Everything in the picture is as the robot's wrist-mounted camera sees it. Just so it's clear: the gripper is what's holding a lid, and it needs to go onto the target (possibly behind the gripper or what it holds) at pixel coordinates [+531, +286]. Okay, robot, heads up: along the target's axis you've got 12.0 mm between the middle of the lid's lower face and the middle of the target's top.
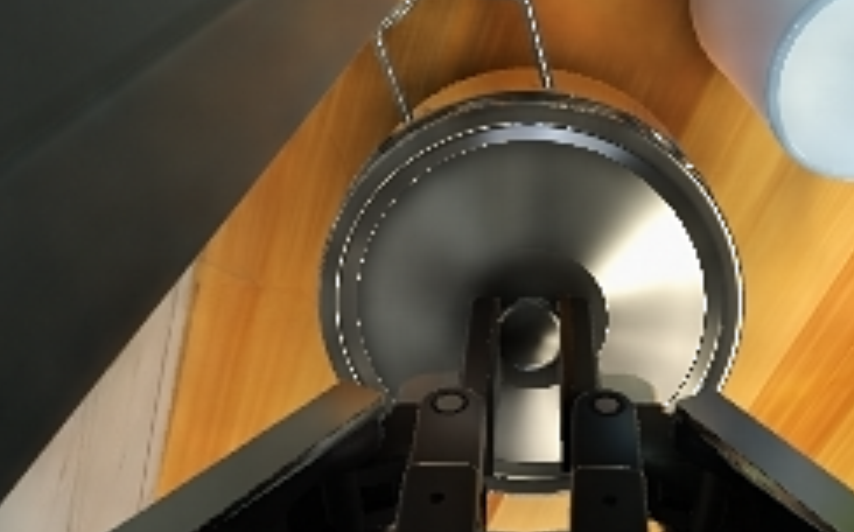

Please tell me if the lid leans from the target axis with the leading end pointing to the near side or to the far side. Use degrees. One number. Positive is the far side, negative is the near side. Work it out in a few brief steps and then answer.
If it were straight, the lid would be seen about 33° from end-on
It's seen about 23° from end-on
Its tail end leans 33 - 23 = 10° to the near side, so its leading end points to the far side
So: 10
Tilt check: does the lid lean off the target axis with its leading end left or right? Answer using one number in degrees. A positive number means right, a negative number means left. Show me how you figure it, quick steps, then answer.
Leading end at (532, 314)
10 mm back along its center line: (531, 331)
If it were straight, that would be at (531, 338)
The difference has a component of 0.5 px left
At about 4.43 px/mm, that's 0.5 / 4.43 = 0.1 mm
Its tail end leans asin(0.1 / 10) = 1° that way, so its leading end points right
So: 1
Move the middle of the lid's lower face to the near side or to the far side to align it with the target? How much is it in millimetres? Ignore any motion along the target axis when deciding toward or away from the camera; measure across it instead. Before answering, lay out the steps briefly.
Leading end at (532, 314), target at (531, 286)
Gap along the axis ≈ 12.0 mm
Pushed straight on, it lands at (533, 287)
Its miss has a component of 1.0 px to the far side
Scale that way ≈ 3.49 px/mm
Offset = 1.0 / 3.49 = 0.3 mm
So: 0.3 mm to the near side
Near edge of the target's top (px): (538, 89)
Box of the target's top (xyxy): [330, 91, 729, 437]
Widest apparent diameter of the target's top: 402 px
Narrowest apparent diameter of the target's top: 344 px
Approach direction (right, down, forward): [-0.02, -0.59, 0.81]
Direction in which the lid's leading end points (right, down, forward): [-0.01, -0.44, 0.90]
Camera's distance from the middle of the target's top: 22.5 cm
